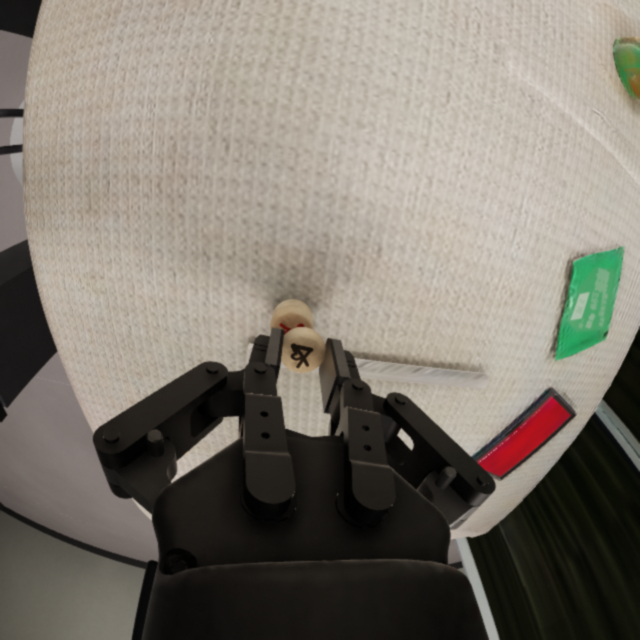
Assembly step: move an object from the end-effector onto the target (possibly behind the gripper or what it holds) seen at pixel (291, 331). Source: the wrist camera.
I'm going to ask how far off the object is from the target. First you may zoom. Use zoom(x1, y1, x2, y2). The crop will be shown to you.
zoom(250, 280, 360, 390)
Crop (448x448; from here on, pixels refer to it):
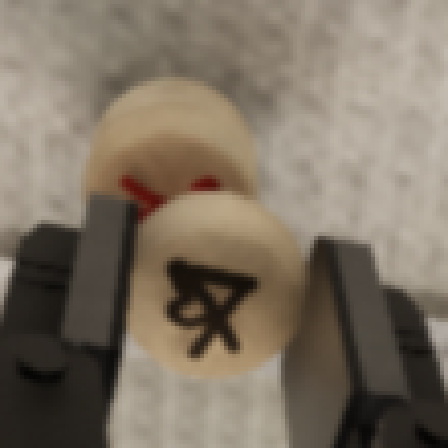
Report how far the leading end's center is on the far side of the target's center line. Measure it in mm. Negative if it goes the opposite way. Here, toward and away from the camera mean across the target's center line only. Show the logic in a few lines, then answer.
Leading end at (212, 264), target at (169, 208)
Gap along the axis ≈ 8.5 mm
Pushed straight on, it lands at (211, 231)
Its miss has a component of 22.1 px further from the camera
Scale that way ≈ 6.1 px/mm
Offset = 22.1 / 6.1 = 3.6 mm
=> 3.6
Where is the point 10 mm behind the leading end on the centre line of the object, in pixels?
(212, 304)
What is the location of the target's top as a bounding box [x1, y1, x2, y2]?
[87, 134, 252, 278]
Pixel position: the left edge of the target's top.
(85, 206)
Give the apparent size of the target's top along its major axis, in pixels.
166 px
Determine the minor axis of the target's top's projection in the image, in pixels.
143 px
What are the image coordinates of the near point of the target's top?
(170, 133)
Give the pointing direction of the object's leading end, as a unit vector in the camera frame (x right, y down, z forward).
[-0.06, -0.45, 0.89]
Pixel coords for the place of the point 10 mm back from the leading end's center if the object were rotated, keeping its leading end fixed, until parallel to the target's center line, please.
(212, 305)
